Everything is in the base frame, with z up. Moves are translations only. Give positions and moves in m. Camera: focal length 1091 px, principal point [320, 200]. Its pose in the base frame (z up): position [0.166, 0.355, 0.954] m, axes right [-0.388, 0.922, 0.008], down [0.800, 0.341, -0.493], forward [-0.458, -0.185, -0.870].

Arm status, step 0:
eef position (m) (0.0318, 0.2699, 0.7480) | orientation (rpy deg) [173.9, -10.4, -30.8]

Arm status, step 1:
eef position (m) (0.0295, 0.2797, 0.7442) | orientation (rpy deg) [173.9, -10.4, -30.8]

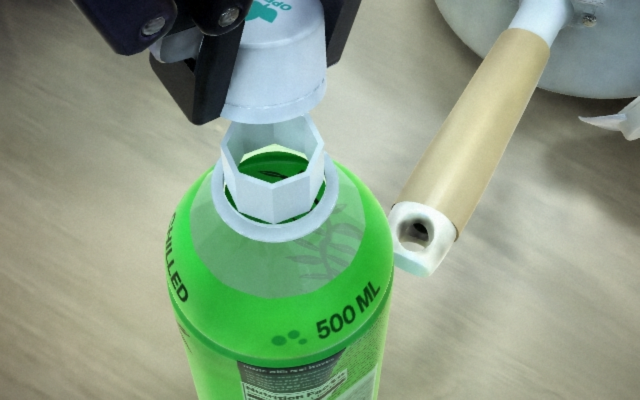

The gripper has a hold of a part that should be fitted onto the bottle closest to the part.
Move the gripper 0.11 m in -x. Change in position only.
(-0.1100, 0.0000, 0.0000)
